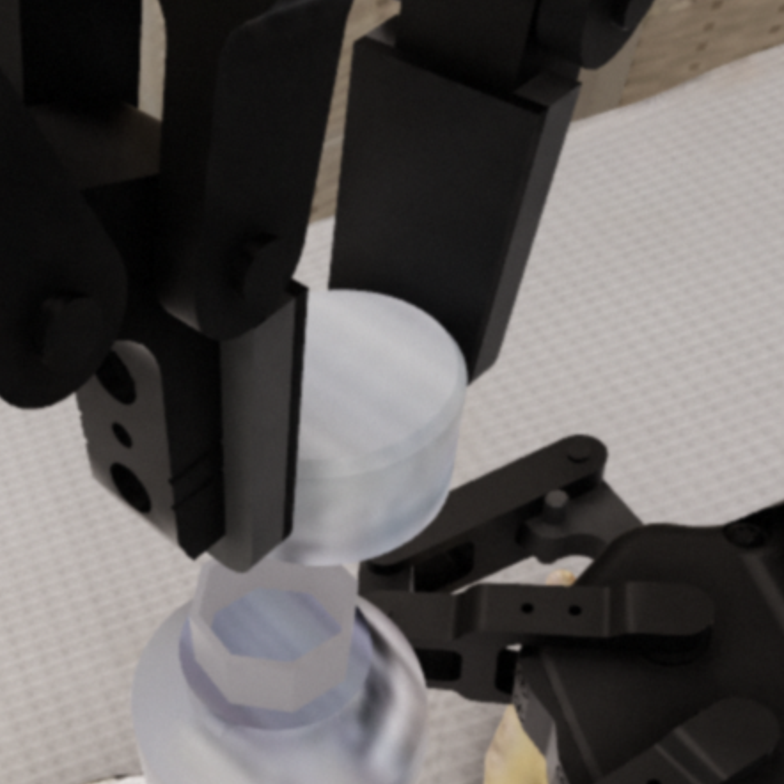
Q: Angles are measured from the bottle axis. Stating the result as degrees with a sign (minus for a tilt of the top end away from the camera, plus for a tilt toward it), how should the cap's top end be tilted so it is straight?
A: +3°
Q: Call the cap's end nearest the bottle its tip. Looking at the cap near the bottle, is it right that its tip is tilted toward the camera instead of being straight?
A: Yes
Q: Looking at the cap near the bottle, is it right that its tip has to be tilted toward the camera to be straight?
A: No
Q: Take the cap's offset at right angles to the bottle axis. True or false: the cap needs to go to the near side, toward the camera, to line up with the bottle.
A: True
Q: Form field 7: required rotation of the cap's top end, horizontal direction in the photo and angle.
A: Right, 2°
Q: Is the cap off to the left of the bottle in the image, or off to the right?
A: It's off to the right.
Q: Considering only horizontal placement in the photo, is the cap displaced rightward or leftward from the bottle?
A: It's displaced rightward.
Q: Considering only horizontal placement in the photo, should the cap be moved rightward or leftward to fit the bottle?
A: It should be moved leftward.
